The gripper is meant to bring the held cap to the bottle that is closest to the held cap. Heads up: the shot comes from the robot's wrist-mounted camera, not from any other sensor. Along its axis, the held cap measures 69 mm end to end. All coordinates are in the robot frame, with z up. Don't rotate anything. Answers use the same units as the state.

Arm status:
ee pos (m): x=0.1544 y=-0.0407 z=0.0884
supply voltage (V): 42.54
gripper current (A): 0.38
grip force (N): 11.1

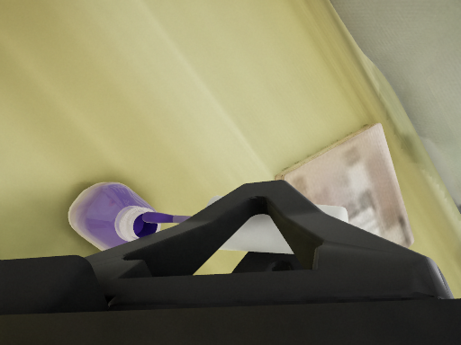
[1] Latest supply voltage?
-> 42.54 V
